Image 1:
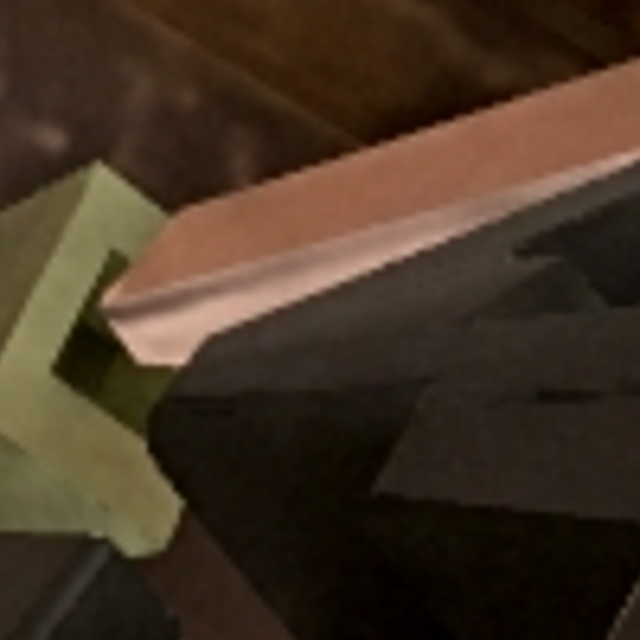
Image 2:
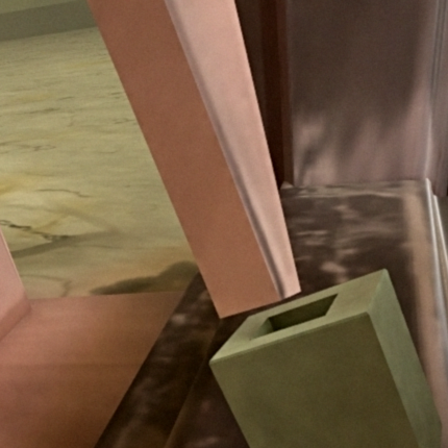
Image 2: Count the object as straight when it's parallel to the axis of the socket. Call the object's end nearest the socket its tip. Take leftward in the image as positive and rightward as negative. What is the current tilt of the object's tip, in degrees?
6°
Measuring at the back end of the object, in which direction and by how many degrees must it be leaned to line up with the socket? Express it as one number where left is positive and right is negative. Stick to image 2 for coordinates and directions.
+6°
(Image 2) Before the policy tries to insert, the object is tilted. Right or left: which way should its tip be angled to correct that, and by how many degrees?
Right, 6 degrees
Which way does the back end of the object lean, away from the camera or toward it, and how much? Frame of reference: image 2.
Away from the camera, 9 degrees.
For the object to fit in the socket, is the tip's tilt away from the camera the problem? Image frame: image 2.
No
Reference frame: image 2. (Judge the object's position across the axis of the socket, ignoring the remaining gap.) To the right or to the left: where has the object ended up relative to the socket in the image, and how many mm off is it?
To the left, 6.0 mm
